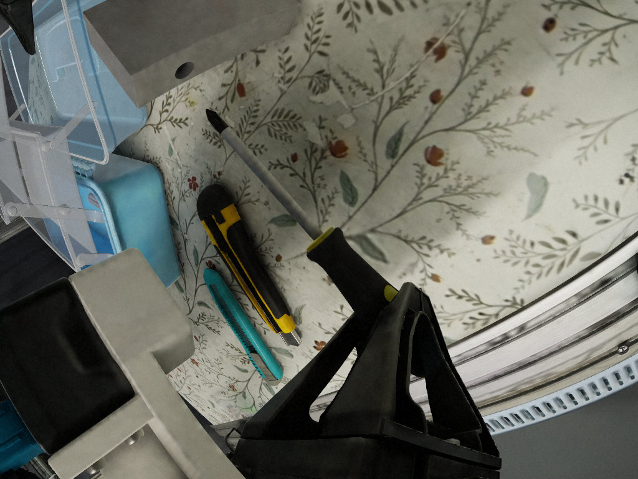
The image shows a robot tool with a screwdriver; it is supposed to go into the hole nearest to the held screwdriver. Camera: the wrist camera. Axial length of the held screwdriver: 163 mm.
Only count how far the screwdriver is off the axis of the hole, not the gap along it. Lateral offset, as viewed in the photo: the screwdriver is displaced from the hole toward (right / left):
Left
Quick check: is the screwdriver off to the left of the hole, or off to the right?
It's off to the left.
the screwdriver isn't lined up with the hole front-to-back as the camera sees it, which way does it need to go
forward, toward the camera
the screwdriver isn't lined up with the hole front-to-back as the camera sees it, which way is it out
back, away from the camera
